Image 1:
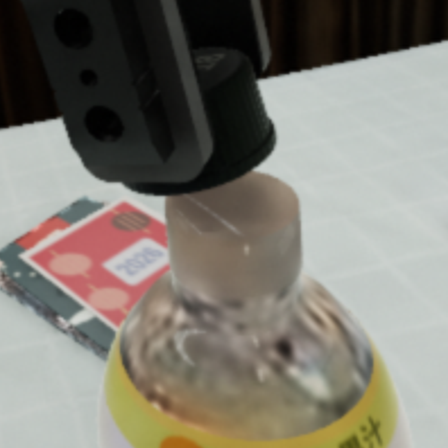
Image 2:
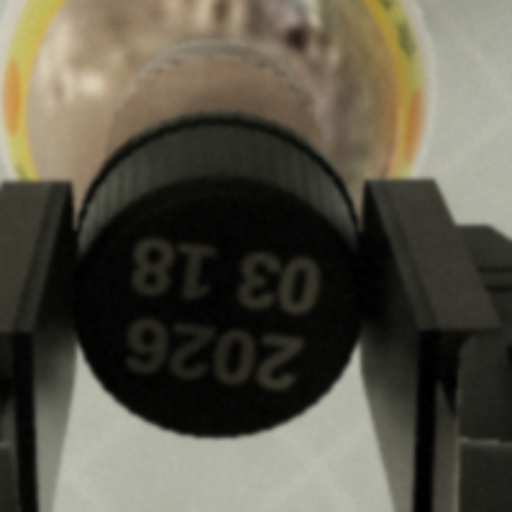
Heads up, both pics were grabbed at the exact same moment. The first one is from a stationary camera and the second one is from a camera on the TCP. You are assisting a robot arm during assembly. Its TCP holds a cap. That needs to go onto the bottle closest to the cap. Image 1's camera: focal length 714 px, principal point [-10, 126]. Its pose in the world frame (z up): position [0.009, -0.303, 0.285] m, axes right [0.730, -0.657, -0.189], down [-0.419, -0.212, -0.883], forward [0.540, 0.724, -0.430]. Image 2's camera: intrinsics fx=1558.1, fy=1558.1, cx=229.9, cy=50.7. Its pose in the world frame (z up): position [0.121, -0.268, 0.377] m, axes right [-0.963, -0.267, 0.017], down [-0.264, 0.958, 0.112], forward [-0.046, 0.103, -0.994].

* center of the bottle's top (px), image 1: [230, 201]
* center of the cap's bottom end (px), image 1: [194, 154]
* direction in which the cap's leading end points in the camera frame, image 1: [0.36, 0.88, 0.31]
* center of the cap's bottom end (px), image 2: [217, 242]
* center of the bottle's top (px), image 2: [214, 167]
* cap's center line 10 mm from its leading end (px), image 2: [218, 284]
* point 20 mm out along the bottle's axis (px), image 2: [215, 204]
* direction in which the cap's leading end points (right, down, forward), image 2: [-0.02, -0.31, 0.95]
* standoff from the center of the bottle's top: 9.9 mm
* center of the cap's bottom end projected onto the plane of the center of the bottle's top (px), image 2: [216, 221]
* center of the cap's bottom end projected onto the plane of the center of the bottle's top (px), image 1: [197, 197]

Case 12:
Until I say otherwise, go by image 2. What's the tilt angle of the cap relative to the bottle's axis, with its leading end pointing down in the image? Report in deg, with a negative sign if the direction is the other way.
-12

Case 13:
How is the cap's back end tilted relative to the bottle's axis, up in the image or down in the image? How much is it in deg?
12 degrees down

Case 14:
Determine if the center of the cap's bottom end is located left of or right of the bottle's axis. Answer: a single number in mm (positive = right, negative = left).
0.3

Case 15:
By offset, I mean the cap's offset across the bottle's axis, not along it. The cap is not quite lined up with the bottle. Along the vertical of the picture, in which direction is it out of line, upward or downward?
Downward
